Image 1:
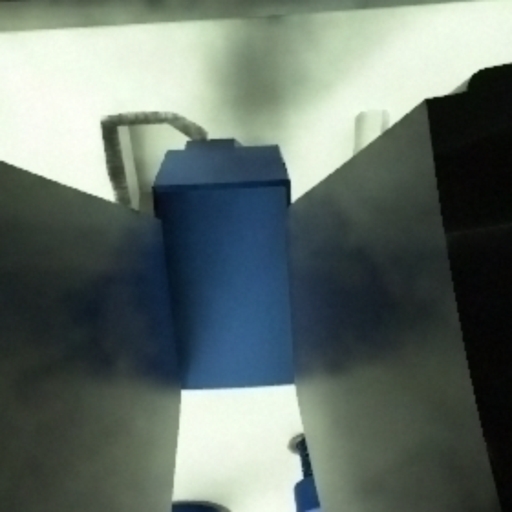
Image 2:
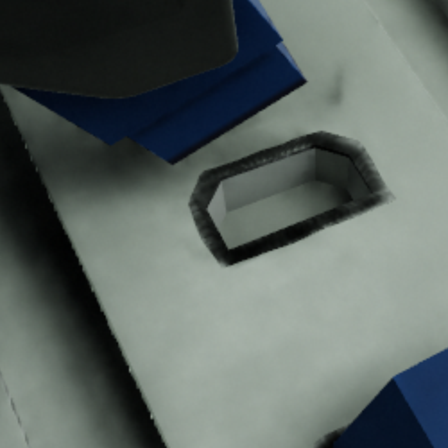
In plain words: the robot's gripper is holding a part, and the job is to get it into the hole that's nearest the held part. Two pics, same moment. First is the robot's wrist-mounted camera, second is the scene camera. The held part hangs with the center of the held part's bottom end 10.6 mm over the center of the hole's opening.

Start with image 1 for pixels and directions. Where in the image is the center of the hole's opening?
(162, 180)
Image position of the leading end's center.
(229, 210)
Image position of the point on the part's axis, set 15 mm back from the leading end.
(228, 254)
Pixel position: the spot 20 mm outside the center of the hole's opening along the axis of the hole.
(157, 290)
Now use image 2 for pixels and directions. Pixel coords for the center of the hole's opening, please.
(286, 189)
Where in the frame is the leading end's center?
(224, 94)
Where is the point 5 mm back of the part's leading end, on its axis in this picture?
(202, 75)
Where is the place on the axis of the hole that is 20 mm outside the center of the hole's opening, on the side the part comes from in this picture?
(282, 89)
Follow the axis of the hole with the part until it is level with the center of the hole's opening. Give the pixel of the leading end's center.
(231, 146)
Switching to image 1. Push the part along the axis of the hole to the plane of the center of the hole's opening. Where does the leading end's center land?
(225, 157)
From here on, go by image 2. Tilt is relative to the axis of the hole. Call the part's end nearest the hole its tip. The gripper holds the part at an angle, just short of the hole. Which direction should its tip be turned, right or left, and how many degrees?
Left, 23 degrees
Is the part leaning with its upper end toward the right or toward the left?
Its upper end is leaning toward the left.
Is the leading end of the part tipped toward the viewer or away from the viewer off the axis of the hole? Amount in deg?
10° away
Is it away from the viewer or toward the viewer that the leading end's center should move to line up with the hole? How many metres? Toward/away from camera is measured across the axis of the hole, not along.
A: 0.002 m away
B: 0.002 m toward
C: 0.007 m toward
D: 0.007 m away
C
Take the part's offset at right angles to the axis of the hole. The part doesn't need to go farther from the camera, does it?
No, it doesn't.
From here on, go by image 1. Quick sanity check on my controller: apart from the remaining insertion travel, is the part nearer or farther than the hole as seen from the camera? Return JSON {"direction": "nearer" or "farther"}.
{"direction": "nearer"}
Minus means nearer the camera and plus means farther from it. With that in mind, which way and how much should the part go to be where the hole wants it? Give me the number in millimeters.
+4 mm
